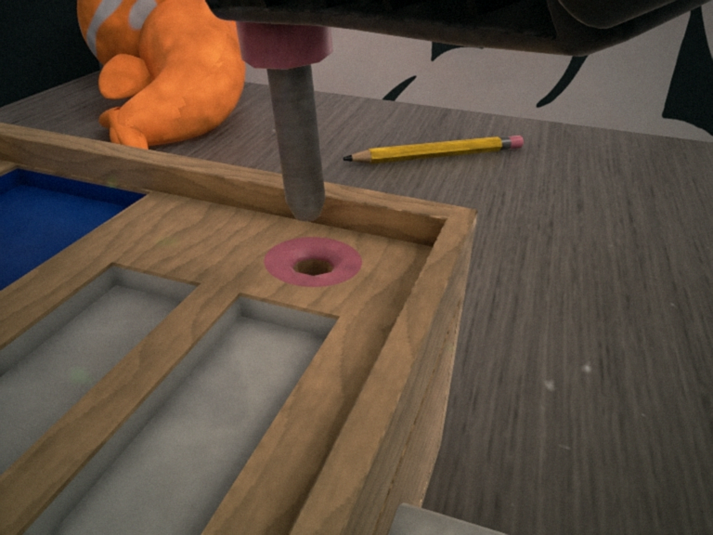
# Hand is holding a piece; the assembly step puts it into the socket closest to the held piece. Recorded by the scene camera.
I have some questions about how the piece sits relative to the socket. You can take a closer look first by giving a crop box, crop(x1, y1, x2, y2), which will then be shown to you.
crop(190, 40, 510, 360)
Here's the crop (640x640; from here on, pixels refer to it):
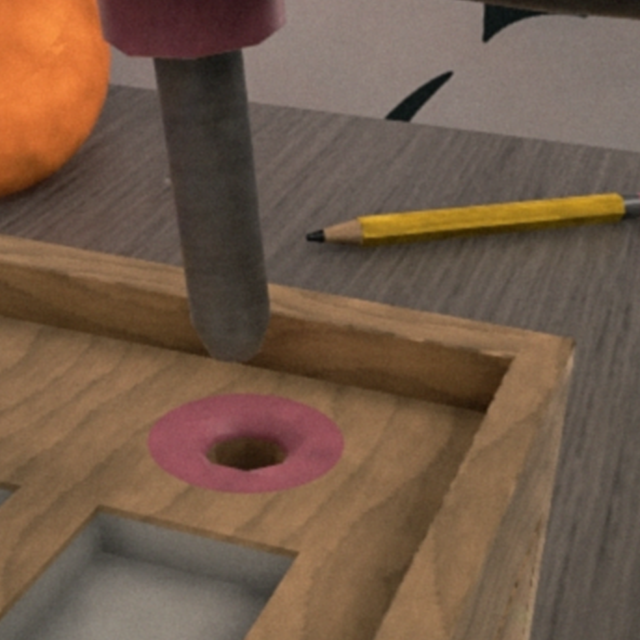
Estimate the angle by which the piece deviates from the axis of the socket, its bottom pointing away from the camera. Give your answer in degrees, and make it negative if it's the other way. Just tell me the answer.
1
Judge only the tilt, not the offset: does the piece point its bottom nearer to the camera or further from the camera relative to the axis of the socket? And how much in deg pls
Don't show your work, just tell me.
Further, 1°
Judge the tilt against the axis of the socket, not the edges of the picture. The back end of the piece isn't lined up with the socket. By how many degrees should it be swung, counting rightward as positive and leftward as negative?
+7°
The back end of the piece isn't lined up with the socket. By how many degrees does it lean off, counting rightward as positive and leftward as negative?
-7°
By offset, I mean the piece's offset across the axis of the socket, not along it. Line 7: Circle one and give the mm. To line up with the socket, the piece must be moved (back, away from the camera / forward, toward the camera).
Back, away from the camera, 7 mm
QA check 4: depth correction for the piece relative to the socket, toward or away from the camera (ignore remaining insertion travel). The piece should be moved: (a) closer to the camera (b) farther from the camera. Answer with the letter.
b
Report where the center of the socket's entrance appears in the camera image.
(246,440)
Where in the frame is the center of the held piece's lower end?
(235,352)
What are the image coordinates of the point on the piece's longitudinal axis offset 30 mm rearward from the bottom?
(198,57)
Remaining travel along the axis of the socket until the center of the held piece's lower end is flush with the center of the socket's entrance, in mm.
15 mm
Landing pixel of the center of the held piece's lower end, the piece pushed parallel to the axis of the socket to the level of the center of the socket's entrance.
(234,474)
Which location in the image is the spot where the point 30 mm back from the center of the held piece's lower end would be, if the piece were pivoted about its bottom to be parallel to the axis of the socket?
(238,54)
